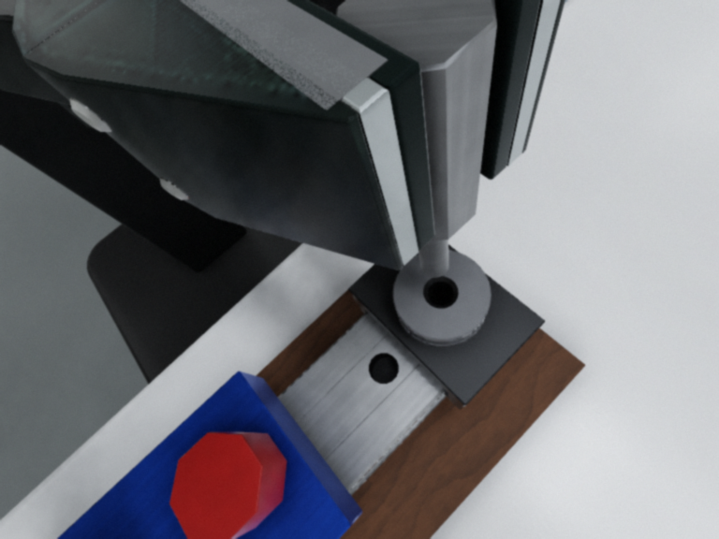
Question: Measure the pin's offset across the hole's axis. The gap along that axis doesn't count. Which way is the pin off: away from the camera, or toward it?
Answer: away
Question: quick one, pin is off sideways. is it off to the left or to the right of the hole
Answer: to the left
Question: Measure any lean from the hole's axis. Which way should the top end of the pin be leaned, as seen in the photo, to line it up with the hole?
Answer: Right
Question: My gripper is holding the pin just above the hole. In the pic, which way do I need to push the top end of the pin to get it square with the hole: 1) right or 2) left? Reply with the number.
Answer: 1
